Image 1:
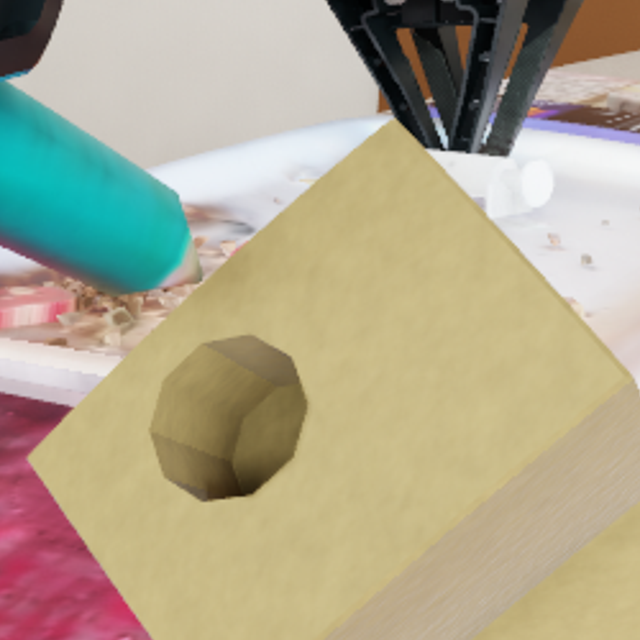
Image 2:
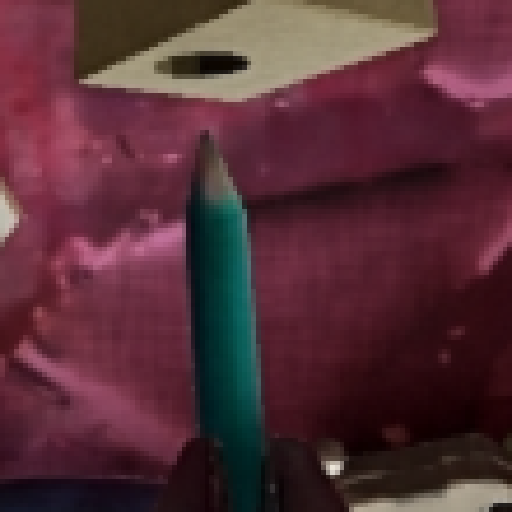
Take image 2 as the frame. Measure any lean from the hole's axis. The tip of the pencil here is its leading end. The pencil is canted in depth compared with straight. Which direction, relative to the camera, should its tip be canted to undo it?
Away from the camera

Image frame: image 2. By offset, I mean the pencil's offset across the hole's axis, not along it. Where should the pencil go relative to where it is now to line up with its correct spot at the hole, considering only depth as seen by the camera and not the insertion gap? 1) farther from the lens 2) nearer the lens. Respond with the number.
1

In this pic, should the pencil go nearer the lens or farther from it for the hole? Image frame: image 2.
Farther
